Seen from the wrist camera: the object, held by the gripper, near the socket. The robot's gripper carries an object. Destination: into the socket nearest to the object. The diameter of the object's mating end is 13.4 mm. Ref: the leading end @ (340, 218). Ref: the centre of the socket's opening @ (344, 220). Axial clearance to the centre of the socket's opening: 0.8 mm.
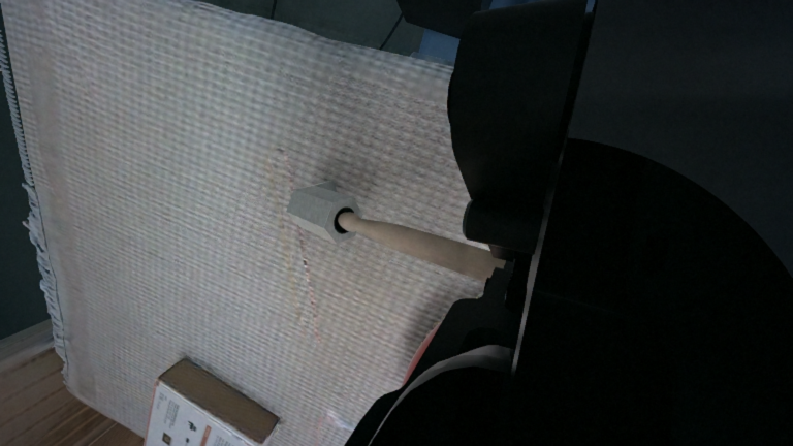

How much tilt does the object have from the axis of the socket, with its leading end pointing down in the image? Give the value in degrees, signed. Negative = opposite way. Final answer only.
2
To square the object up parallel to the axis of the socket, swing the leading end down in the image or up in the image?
Up
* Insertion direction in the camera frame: [-0.76, -0.25, 0.60]
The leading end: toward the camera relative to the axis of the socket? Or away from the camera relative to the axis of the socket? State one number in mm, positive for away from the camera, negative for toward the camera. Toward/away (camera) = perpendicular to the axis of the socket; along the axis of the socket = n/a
-5.5
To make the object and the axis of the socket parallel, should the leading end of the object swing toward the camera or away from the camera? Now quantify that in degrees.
1 degree away
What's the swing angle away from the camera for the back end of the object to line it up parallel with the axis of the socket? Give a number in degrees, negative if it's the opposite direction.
-1
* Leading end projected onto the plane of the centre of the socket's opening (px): (339, 218)
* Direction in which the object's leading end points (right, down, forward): [-0.78, -0.23, 0.58]
